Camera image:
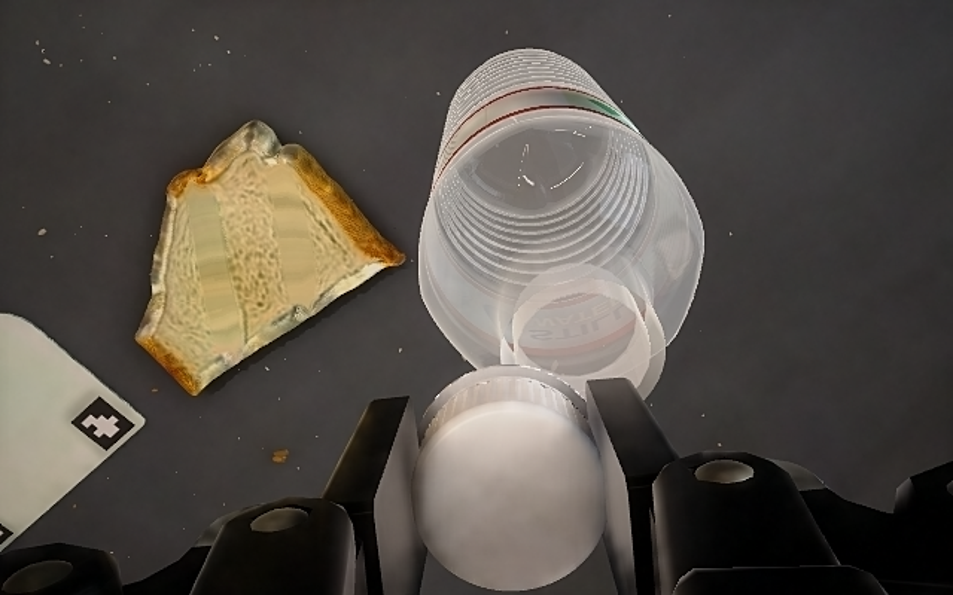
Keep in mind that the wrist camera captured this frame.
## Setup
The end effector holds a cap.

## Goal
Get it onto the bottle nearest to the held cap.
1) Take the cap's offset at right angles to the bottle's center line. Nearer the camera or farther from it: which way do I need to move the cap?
Nearer the camera.
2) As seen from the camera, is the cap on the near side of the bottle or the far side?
far
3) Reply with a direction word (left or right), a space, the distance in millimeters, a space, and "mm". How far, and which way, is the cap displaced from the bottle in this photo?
left 13.4 mm
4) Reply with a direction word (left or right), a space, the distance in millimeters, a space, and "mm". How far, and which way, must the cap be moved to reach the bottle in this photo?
right 13.4 mm
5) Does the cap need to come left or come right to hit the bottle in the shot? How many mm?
Right, 13.4 mm
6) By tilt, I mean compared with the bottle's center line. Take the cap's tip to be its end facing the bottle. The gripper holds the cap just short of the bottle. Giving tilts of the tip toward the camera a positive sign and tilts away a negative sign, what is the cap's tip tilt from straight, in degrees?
-13°
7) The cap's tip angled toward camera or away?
away
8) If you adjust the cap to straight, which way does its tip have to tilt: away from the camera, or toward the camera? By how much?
Toward the camera, 13 degrees
